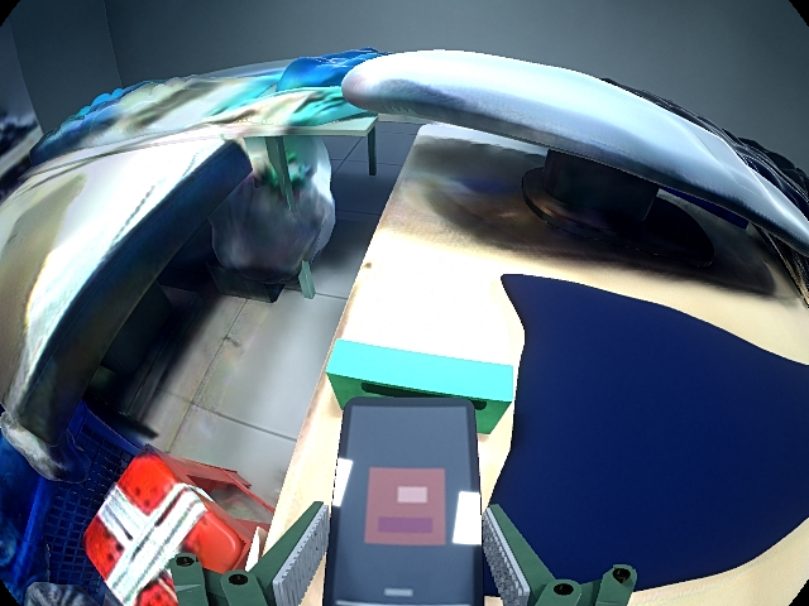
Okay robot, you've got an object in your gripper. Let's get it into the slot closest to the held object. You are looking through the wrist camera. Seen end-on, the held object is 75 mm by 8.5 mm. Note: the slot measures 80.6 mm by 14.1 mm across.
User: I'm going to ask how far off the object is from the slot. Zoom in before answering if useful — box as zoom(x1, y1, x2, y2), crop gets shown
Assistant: zoom(130, 186, 550, 606)
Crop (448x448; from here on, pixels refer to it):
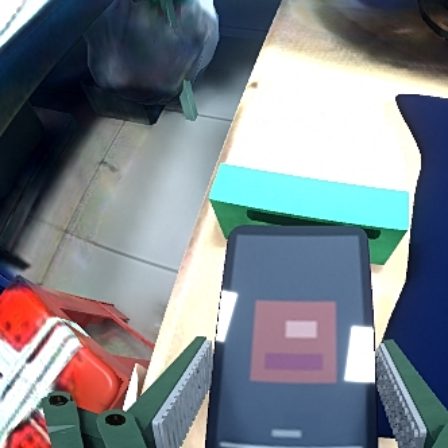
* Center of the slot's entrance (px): x=312, y=225
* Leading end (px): x=297, y=227
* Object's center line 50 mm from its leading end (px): x=295, y=316
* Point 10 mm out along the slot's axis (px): x=310, y=241
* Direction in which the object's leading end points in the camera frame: [0.03, -0.72, 0.69]
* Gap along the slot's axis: 9 mm
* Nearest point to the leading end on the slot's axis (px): x=310, y=239
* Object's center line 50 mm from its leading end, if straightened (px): x=279, y=315
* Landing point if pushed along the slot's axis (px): x=300, y=212
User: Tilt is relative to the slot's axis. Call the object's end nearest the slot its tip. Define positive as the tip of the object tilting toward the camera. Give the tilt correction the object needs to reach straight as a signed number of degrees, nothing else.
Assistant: 3
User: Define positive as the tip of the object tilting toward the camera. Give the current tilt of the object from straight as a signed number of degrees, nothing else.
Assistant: -3
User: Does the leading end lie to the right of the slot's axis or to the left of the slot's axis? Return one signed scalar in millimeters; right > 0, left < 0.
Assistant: -8
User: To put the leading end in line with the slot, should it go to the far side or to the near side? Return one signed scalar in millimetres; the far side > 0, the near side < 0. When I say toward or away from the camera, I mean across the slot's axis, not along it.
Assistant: +15
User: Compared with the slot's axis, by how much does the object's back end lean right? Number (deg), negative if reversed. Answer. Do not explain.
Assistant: +9
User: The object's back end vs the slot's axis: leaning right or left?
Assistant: Right
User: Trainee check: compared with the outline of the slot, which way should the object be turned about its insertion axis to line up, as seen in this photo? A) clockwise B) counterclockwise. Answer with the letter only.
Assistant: A
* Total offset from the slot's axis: 17 mm
